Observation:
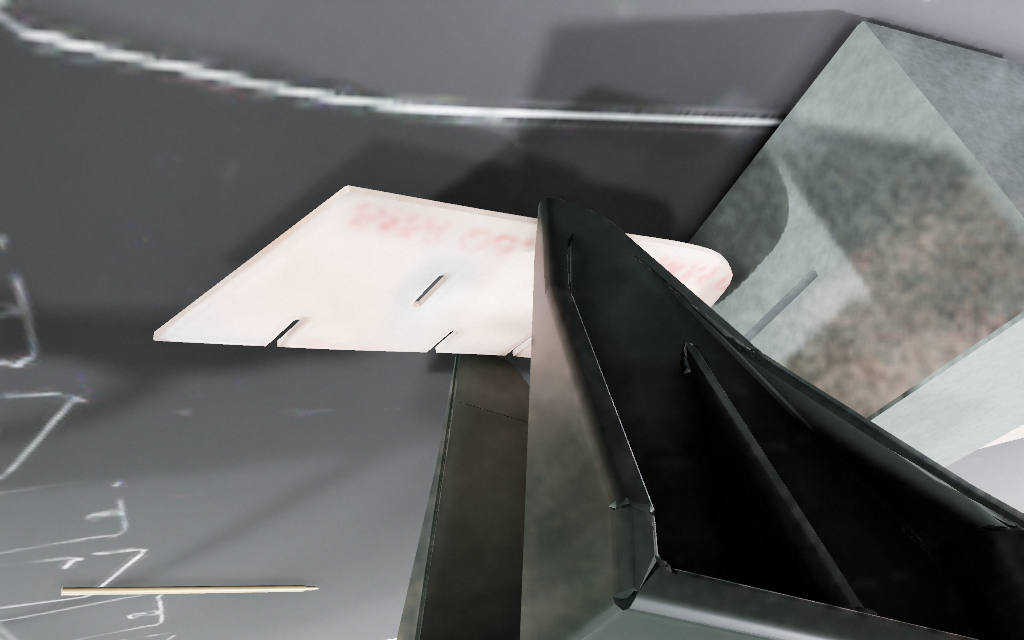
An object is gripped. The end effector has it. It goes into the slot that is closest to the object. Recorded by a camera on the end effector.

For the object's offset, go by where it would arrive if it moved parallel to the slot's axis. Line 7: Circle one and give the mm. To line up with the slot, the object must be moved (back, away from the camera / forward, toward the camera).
Back, away from the camera, 4.6 mm
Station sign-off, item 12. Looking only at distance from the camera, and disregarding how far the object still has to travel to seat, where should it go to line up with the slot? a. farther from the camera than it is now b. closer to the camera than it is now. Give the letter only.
a
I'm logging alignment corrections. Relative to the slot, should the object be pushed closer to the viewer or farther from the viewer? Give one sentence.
It should be pushed farther from the viewer.
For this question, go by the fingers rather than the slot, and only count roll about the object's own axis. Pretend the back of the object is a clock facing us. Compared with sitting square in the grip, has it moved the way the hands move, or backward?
It has moved the way the hands move, 4.1°.
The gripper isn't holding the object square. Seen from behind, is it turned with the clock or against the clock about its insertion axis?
It's turned with the clock.
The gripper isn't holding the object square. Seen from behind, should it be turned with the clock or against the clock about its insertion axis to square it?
It should be turned against the clock.
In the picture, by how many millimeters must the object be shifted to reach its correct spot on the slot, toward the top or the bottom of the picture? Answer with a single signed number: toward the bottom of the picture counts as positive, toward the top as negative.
+3.2 mm
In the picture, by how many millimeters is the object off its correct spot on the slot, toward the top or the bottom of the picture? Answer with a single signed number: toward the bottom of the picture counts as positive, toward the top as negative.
-3.2 mm
